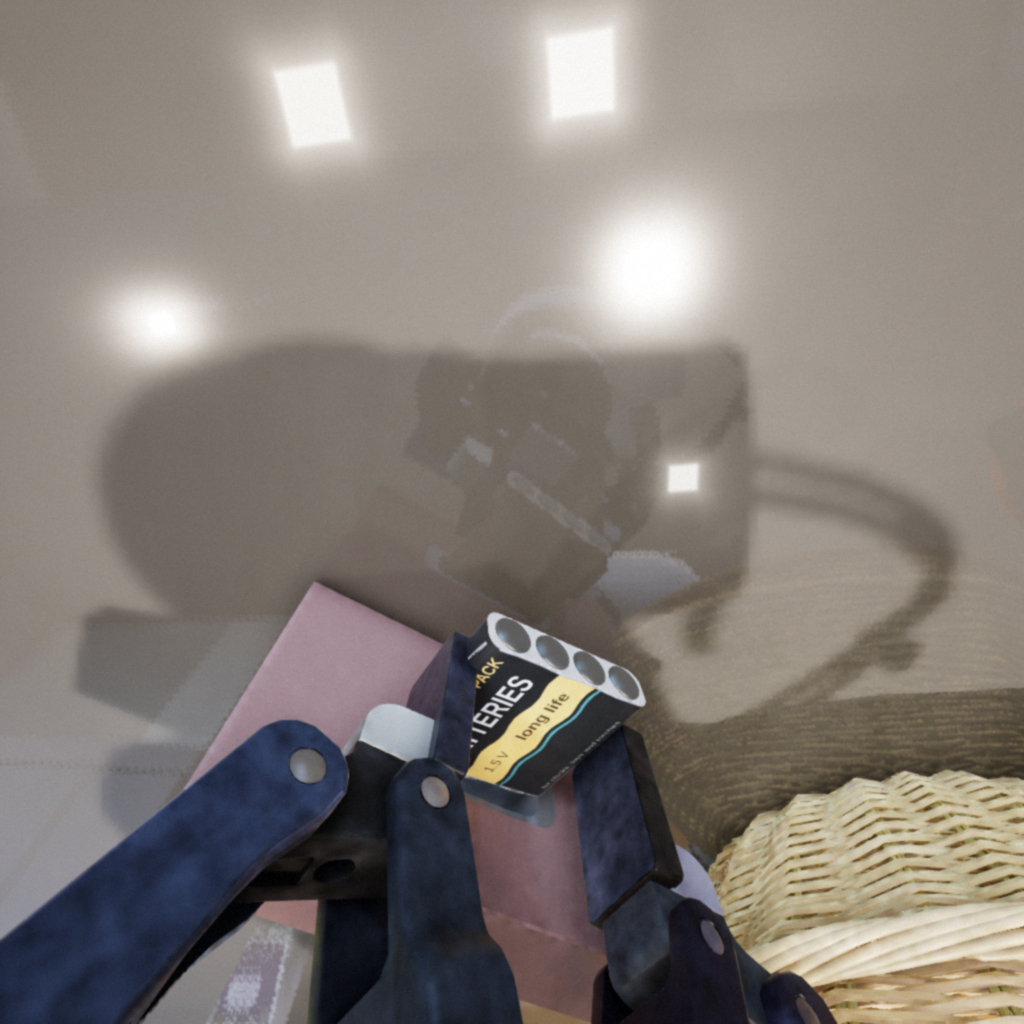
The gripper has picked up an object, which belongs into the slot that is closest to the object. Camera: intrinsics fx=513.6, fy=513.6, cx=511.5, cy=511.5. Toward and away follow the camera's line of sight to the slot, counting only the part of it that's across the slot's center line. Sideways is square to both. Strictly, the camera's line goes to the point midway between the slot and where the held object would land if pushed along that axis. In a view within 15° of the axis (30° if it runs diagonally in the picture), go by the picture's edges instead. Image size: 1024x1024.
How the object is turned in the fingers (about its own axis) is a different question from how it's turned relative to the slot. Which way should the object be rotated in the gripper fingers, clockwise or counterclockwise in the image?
Clockwise
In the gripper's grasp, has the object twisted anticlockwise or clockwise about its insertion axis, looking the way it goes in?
Anticlockwise
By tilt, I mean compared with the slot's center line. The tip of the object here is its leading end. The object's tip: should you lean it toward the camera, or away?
away
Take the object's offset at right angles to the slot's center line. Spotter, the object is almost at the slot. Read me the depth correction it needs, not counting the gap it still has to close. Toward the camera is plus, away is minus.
+1.7 mm
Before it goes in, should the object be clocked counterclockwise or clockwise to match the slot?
clockwise
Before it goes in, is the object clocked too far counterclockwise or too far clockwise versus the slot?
counterclockwise
